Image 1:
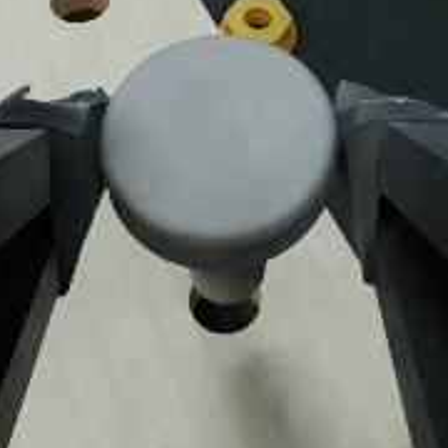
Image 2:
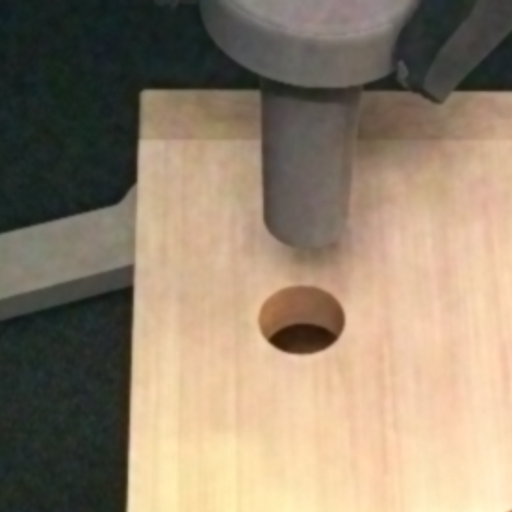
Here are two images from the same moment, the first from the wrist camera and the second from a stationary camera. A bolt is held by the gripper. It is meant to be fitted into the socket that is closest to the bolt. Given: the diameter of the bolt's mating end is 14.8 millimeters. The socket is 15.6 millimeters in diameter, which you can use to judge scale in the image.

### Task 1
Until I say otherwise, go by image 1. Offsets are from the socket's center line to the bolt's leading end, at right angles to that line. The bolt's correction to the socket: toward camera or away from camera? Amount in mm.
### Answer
Away from camera, 4.2 mm.
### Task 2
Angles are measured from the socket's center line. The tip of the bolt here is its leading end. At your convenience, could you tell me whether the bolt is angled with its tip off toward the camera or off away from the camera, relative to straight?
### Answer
Away
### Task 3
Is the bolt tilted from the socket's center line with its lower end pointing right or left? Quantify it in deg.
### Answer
1.5 deg right
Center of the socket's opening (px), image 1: (225, 298)
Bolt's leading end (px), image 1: (227, 267)
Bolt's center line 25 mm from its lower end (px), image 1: (224, 214)
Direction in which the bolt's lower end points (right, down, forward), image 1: [-0.05, 0.58, 0.81]
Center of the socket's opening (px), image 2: (301, 319)
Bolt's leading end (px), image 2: (305, 219)
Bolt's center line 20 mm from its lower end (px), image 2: (309, 133)
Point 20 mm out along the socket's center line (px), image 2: (297, 250)
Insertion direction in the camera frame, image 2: [-0.12, 0.49, 0.87]
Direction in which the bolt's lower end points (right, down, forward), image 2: [-0.17, 0.55, 0.82]
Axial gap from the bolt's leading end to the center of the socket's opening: 23.7 mm
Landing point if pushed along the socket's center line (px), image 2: (309, 302)
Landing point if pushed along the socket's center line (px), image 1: (226, 317)
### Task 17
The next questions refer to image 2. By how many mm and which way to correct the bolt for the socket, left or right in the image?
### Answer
1.6 mm left
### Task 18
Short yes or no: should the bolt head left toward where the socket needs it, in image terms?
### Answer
Yes
